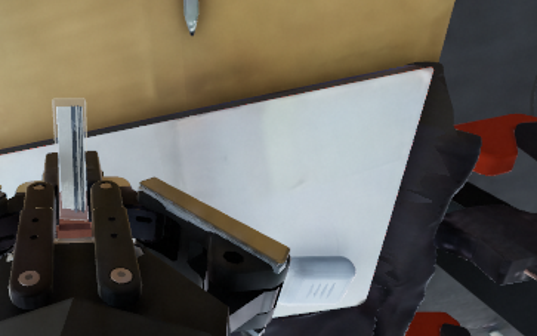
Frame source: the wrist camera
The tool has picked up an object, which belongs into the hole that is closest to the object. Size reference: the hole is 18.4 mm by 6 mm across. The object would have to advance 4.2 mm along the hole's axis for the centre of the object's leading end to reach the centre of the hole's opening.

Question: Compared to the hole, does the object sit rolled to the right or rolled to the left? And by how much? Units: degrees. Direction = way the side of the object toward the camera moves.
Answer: 12° left

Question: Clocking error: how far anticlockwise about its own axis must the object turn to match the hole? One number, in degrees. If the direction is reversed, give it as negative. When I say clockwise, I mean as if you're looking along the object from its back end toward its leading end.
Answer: 12

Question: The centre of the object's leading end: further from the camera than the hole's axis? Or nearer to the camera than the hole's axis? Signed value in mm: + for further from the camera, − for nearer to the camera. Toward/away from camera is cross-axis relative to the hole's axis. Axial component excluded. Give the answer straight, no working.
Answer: 2

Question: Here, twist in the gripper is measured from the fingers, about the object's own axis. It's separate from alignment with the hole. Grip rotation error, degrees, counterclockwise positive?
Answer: -12°

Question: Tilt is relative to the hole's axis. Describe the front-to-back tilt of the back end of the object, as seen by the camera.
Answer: Leaning away from the camera

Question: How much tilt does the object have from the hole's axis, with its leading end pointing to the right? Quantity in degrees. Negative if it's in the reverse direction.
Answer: 0
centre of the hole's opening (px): [74, 226]
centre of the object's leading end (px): [74, 218]
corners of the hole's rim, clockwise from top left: [58, 224], [90, 223], [91, 229], [58, 230]
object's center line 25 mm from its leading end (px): [72, 178]
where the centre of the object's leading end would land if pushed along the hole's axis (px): [74, 224]
